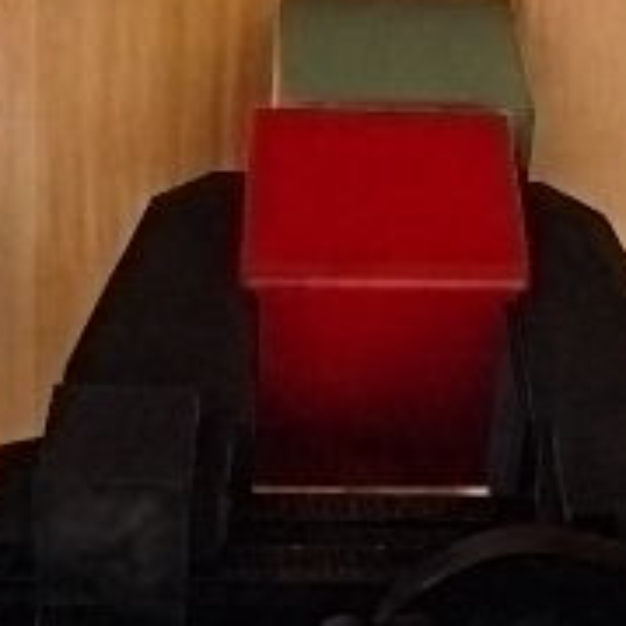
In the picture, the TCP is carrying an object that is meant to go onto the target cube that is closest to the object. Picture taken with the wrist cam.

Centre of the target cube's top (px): (399, 217)
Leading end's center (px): (374, 211)
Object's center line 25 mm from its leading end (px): (378, 363)
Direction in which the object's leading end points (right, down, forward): [-0.08, -0.51, 0.86]
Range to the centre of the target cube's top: 21.6 cm
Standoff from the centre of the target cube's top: 1.9 mm
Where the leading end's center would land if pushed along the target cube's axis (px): (373, 201)
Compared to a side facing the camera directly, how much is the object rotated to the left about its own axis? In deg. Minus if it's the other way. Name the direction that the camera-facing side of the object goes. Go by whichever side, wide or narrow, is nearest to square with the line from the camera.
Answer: -4
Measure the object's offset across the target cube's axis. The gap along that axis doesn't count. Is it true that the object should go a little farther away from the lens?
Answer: Yes
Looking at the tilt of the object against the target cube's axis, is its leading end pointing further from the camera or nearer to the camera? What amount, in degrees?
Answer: Nearer, 3°
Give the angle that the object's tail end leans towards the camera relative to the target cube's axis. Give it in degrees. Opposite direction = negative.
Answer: -3
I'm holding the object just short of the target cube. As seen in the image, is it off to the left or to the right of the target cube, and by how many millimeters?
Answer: To the left, 2.8 mm
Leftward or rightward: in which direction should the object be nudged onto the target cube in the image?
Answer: Rightward
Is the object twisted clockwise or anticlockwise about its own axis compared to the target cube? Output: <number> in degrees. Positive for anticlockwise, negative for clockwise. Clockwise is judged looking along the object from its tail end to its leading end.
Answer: 1
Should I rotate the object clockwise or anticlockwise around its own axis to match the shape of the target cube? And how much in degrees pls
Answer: Clockwise, 1°
